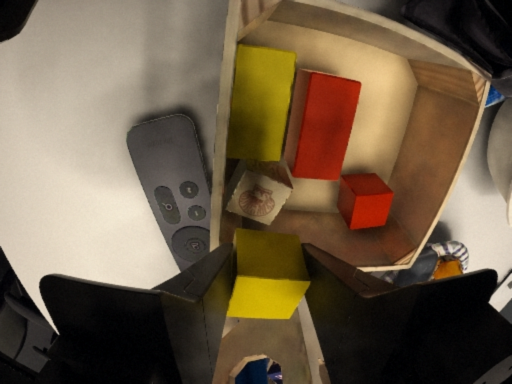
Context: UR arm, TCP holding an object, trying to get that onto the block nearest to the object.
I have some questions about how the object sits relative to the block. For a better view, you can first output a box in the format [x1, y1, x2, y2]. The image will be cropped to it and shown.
[100, 120, 340, 360]
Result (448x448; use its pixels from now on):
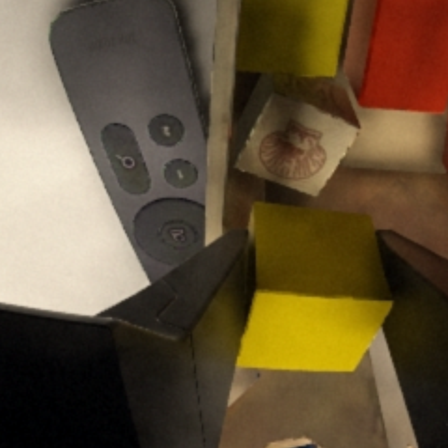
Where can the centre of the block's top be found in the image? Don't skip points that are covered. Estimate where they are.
(296, 148)
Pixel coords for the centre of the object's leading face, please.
(300, 250)
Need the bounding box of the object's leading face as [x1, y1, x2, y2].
[235, 199, 371, 290]
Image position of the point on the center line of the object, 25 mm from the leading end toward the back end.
(310, 329)
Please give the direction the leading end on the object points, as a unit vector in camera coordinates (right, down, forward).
[-0.07, -0.52, 0.85]
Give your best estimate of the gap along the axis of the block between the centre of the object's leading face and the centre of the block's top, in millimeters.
34 mm
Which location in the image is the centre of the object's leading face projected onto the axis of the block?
(306, 223)
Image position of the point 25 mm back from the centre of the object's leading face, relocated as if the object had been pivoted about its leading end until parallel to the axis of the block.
(309, 329)
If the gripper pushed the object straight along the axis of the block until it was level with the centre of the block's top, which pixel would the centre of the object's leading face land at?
(291, 173)
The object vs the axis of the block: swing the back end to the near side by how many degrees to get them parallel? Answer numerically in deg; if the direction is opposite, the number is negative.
1
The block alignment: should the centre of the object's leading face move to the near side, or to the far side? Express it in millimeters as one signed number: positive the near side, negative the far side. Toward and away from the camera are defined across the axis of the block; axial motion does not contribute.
9
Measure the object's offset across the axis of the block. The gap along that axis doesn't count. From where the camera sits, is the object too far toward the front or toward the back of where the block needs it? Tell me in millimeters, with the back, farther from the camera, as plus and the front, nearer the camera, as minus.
+9 mm
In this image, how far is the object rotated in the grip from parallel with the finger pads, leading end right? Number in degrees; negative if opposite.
-3
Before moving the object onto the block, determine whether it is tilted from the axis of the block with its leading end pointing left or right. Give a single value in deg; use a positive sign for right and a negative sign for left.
-1
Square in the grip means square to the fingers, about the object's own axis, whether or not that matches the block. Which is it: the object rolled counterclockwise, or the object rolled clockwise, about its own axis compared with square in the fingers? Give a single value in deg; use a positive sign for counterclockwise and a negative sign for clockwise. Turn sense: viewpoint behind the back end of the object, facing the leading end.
-11
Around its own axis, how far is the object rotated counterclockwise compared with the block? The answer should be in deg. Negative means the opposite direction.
14
